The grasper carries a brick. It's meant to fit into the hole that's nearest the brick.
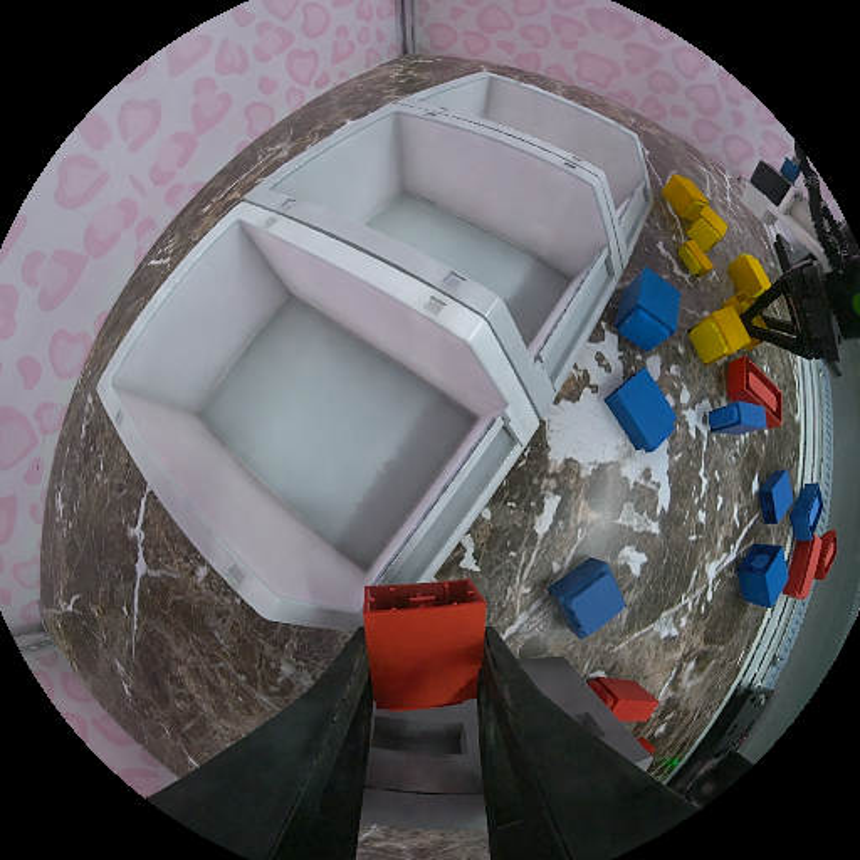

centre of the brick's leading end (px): (425, 698)
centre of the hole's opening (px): (418, 735)
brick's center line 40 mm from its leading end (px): (422, 604)
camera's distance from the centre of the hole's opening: 13.9 cm
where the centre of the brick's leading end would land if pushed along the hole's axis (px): (418, 745)
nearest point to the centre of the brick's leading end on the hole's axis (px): (424, 689)
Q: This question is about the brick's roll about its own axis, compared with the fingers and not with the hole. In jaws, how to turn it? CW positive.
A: +10°
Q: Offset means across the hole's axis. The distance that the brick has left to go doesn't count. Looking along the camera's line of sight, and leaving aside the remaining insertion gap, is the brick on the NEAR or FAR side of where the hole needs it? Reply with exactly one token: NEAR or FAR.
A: NEAR
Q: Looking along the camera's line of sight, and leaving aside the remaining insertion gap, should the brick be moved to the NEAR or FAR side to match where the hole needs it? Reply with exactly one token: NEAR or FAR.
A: FAR
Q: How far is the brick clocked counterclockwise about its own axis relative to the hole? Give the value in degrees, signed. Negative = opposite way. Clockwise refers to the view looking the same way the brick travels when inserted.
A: 10
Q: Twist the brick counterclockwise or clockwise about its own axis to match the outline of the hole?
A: clockwise
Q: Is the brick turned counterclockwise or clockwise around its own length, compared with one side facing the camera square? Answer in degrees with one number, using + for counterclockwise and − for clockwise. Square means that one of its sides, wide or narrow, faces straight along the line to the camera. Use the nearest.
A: 7
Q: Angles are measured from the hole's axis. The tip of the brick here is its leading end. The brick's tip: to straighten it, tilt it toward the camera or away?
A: Toward, by 11°.
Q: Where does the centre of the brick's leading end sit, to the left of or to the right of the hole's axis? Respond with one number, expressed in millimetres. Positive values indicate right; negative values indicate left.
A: 1
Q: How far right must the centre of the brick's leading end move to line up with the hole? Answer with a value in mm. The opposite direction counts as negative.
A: -1
